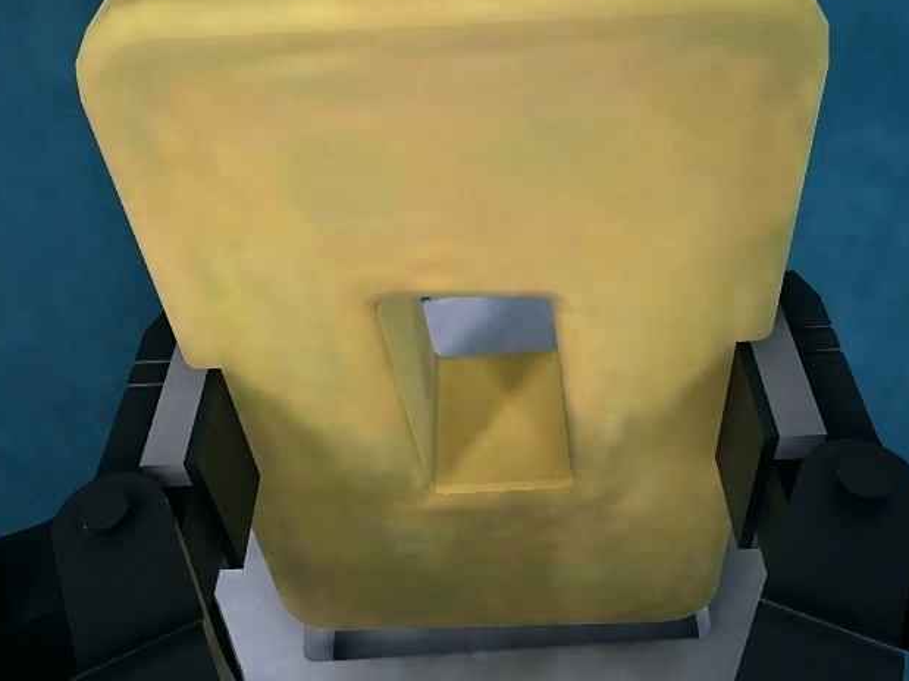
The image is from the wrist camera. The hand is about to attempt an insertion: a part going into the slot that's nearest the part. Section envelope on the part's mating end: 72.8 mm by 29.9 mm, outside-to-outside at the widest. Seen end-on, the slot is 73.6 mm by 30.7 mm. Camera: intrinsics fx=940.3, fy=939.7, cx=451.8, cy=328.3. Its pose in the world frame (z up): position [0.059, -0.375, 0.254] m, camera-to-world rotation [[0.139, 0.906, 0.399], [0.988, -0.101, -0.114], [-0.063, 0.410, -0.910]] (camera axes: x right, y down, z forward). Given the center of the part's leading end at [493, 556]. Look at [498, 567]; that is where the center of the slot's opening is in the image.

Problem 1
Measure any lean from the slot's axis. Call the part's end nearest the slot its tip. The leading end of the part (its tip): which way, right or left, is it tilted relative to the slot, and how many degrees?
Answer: Left, 8°
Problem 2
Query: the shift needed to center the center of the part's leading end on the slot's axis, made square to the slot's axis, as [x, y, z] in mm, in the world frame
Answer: [0.0, 0.3, 0.0]
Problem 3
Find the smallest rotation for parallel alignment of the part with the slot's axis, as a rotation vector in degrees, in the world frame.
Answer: [3, 10, 5]
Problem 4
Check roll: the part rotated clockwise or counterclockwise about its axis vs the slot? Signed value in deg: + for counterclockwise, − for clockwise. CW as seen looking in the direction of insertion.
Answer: 0
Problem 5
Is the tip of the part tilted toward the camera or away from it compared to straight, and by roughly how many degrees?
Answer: Toward the camera, 8°
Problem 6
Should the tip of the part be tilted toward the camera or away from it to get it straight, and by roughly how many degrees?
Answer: Away from the camera, 8°
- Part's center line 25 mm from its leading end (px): [489, 474]
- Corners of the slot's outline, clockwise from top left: [313, 508], [684, 477], [712, 637], [301, 663]
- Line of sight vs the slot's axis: 22°
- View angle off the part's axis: 32°
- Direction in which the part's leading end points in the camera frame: [0.05, 0.71, 0.70]
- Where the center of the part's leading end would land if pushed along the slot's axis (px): [496, 568]
